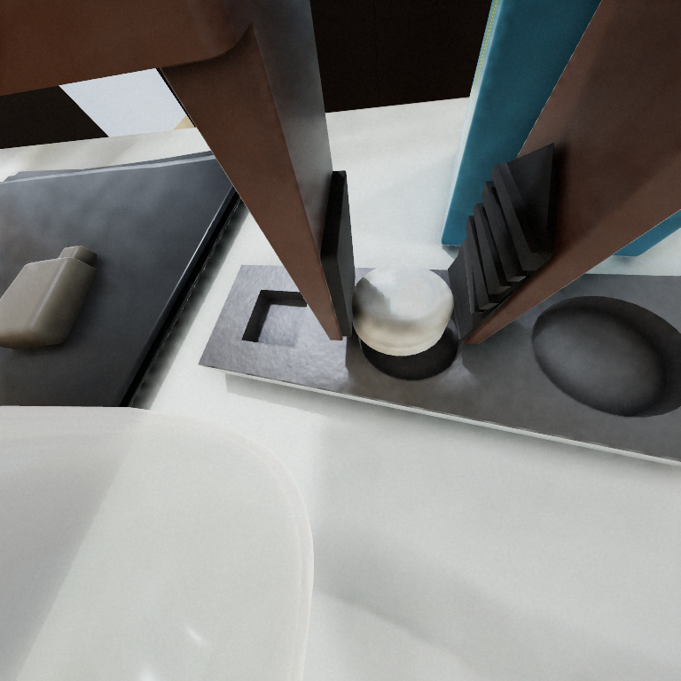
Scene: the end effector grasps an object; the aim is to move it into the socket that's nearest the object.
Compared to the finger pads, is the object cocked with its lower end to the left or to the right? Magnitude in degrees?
0 degrees
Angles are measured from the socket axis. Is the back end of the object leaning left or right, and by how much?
Right, 4°
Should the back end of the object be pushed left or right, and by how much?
Left, 4°
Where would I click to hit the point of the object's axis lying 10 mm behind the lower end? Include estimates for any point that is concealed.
(400, 298)
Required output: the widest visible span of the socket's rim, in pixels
106
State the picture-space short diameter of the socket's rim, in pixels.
93
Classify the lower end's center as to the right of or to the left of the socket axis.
left
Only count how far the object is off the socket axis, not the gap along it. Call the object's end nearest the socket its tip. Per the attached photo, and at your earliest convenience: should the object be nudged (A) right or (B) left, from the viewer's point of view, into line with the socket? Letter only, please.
A
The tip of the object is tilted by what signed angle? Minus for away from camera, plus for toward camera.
+13°
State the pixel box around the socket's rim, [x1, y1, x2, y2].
[358, 287, 464, 380]
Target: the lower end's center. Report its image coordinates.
(396, 318)
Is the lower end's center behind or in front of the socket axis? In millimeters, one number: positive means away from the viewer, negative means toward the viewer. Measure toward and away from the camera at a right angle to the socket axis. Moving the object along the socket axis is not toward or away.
2.5
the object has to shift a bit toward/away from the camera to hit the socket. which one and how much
toward, 2.5 mm
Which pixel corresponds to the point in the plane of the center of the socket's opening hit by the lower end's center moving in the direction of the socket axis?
(396, 322)
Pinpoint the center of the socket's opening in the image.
(408, 329)
